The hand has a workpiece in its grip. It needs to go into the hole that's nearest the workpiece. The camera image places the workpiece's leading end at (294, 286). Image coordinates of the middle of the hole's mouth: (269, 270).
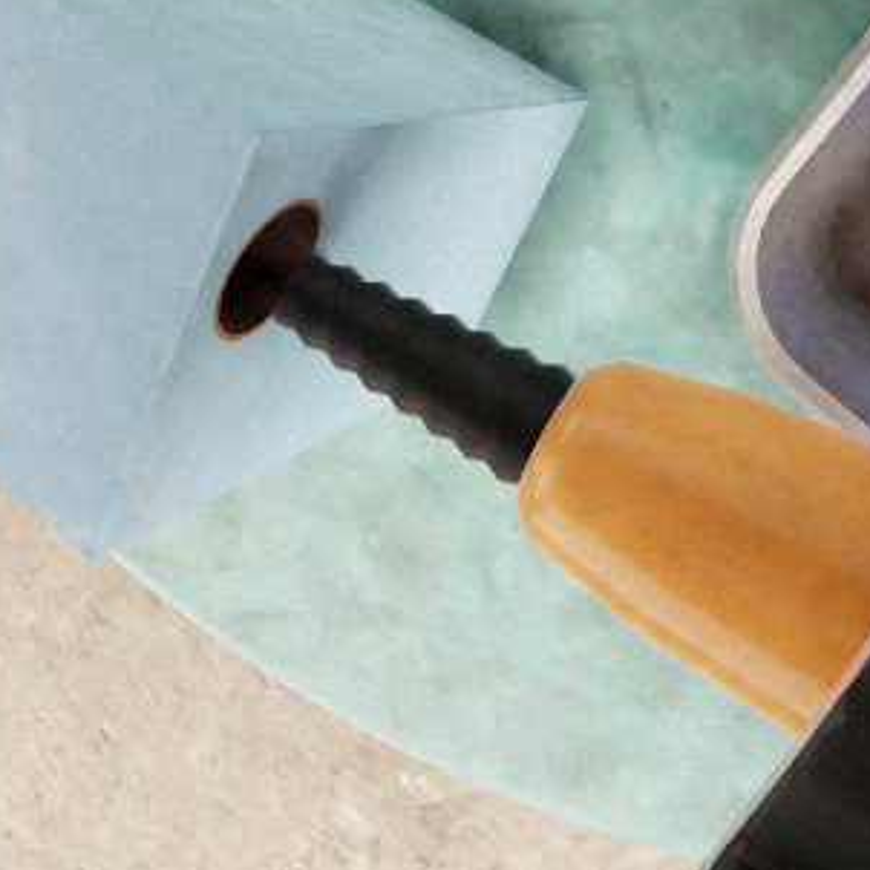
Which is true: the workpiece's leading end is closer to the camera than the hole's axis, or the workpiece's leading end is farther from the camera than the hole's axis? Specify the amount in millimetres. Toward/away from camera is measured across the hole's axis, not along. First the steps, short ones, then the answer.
Leading end at (294, 286), hole at (269, 270)
Gap along the axis ≈ 1.1 mm
Pushed straight in, it lands at (284, 279)
Its miss has a component of 17.3 px farther from the camera
Scale that way ≈ 5.12 px/mm
Offset = 17.3 / 5.12 = 3.4 mm
=> 3.4 mm farther
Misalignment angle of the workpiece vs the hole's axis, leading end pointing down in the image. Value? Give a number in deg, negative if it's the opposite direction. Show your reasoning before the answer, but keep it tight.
Leading end at (294, 286)
30 mm back along its center line: (633, 479)
If it were straight, that would be at (621, 500)
The difference has a component of 24.1 px up in the image
At about 13.78 px/mm, that's 24.1 / 13.78 = 1.7 mm
Its back end leans asin(1.7 / 30) = 3° that way, so its leading end points down in the image
=> 3
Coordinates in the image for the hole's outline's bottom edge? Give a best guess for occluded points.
(227, 334)
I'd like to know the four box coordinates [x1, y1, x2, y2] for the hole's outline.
[219, 204, 317, 335]
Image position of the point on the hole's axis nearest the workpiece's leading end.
(280, 278)
